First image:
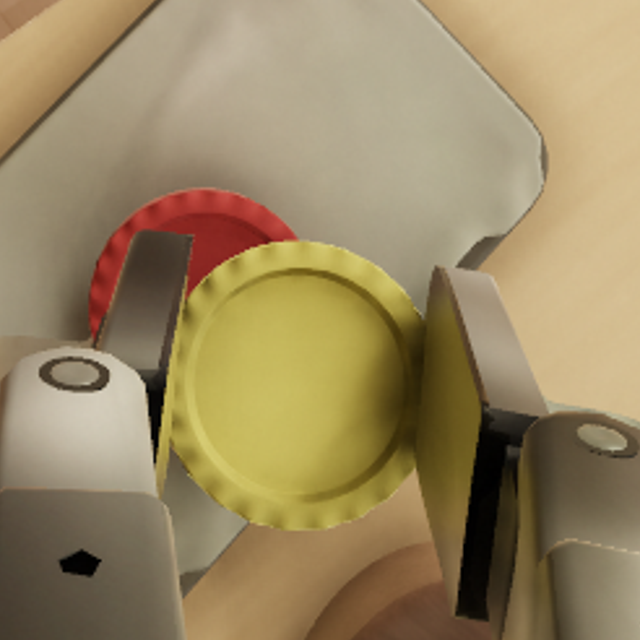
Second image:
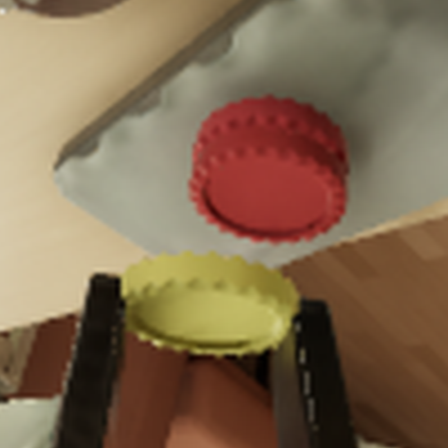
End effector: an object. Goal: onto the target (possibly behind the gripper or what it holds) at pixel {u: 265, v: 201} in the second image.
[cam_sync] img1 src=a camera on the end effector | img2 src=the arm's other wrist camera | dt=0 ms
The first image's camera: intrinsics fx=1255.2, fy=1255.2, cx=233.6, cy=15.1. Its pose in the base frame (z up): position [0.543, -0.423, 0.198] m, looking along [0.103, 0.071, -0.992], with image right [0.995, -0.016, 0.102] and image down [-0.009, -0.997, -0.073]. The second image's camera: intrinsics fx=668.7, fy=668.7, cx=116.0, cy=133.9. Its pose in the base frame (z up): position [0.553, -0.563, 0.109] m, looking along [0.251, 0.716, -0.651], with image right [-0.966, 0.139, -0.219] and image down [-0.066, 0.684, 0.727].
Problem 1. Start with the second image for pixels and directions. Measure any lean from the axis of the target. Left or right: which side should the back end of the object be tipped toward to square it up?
Left

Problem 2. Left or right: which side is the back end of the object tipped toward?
Right

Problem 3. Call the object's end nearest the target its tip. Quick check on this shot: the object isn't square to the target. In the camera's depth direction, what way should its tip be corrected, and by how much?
Away from the camera, 5°

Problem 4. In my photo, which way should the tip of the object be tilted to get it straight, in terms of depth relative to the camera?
Away from the camera

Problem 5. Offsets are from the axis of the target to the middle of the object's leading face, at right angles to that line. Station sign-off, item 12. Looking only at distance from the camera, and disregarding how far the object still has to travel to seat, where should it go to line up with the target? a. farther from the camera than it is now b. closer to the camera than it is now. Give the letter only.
a
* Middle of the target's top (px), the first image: (205, 307)
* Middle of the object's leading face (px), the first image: (296, 378)
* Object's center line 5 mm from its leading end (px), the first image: (299, 383)
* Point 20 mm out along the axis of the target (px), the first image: (218, 333)
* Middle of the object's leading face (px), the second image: (205, 291)
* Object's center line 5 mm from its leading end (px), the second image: (204, 318)
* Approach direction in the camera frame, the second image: [0.22, -0.73, 0.65]
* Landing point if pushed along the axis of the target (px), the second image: (222, 183)
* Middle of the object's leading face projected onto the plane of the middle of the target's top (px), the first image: (269, 339)

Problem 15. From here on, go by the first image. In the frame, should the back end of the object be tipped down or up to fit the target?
down

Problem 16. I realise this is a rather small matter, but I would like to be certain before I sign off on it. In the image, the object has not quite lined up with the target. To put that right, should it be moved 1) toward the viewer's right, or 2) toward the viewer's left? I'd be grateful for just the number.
2

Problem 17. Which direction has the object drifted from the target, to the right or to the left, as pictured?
It has drifted to the right.
